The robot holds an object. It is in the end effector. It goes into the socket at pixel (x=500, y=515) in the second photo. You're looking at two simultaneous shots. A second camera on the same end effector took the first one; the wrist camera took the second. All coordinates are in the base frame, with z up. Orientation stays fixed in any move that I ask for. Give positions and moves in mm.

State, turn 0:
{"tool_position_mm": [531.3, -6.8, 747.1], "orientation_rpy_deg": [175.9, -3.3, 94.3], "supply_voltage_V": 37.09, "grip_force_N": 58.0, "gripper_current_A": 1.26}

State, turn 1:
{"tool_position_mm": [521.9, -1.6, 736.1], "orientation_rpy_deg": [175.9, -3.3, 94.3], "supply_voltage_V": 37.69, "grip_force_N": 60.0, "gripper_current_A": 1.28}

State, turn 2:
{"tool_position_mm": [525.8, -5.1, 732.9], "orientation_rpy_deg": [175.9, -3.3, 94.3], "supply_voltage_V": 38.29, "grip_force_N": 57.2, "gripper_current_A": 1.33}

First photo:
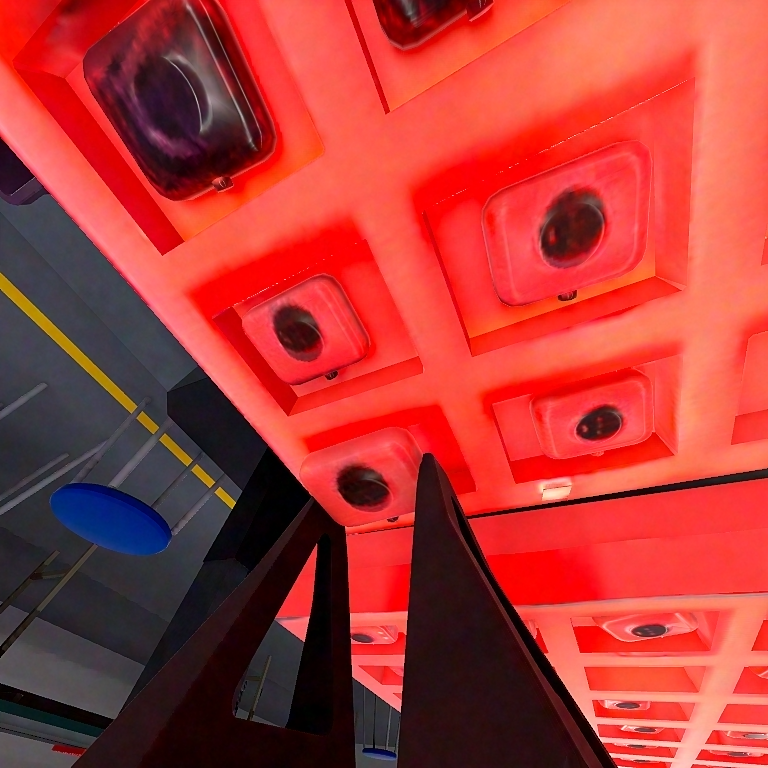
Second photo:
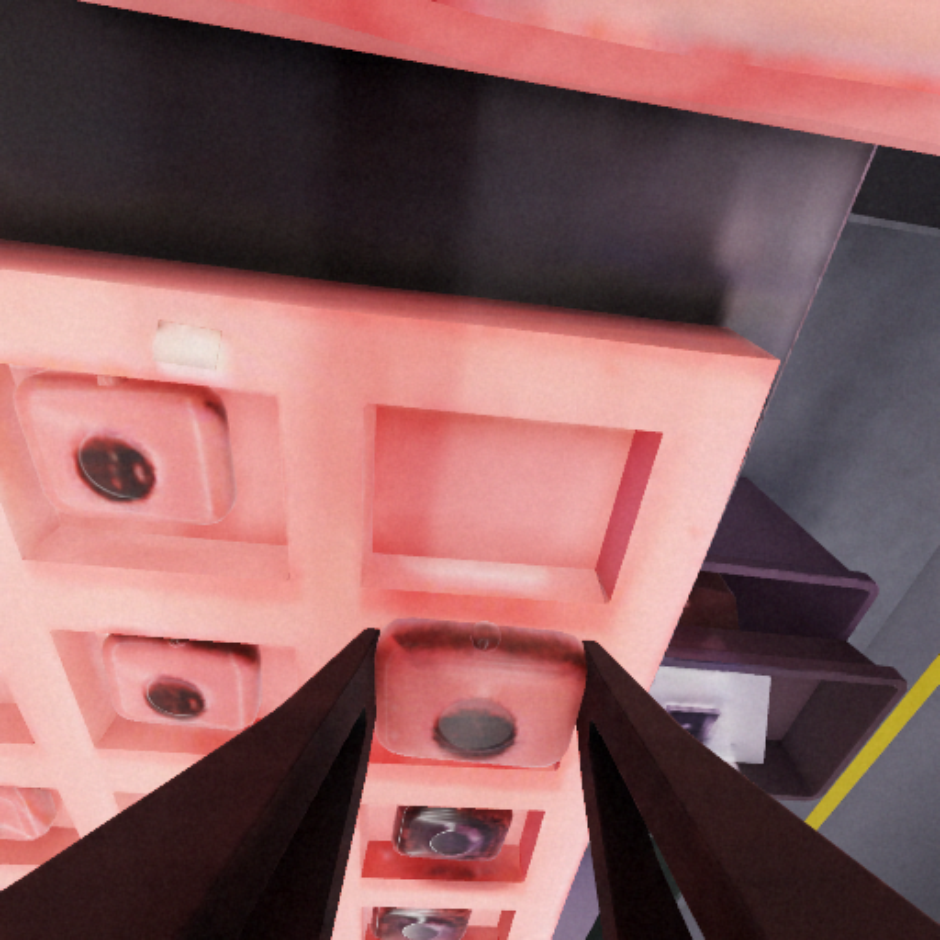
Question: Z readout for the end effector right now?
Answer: 732.9

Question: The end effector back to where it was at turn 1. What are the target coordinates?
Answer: [521.9, -1.6, 736.1]

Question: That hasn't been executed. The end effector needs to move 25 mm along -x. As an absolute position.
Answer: [500.8, -5.1, 732.9]
